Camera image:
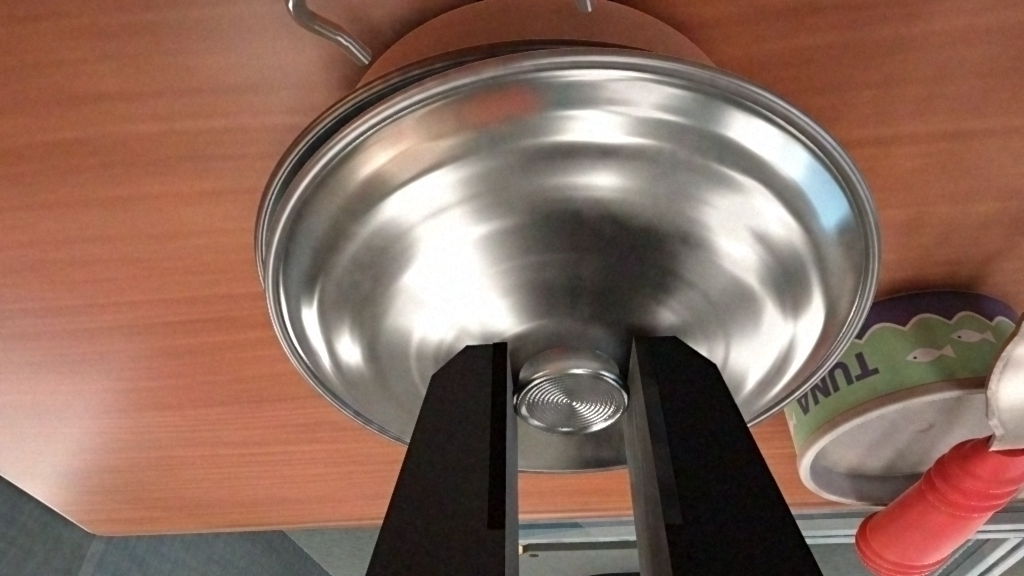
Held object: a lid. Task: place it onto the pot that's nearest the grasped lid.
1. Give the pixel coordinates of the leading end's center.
[564, 317]

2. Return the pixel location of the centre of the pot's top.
[541, 302]

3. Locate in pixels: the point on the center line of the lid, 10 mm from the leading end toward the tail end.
[568, 366]

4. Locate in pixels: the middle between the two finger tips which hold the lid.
[569, 375]

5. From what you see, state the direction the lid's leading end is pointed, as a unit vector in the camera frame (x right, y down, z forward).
[0.00, -0.72, 0.69]

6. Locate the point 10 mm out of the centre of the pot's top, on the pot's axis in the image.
[542, 348]

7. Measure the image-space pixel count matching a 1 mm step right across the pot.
5.6

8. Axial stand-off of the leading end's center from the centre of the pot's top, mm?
8 mm

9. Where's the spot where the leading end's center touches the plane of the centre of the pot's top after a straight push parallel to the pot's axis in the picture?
[563, 281]

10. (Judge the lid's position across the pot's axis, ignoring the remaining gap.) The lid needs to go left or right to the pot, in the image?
Left

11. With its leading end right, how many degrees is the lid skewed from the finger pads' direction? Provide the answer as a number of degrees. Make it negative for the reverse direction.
0

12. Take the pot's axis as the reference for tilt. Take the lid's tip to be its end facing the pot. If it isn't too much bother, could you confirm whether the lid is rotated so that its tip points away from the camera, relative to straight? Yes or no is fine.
Yes

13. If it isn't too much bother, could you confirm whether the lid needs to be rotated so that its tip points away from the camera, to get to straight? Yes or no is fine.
No

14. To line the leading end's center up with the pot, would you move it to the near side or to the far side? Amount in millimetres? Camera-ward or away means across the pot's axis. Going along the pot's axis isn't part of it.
5 mm to the far side

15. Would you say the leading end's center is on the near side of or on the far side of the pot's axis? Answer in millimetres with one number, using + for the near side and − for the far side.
5

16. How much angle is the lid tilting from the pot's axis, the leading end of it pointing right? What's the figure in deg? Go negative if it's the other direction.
-1

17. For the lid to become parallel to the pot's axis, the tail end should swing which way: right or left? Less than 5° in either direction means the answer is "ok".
ok
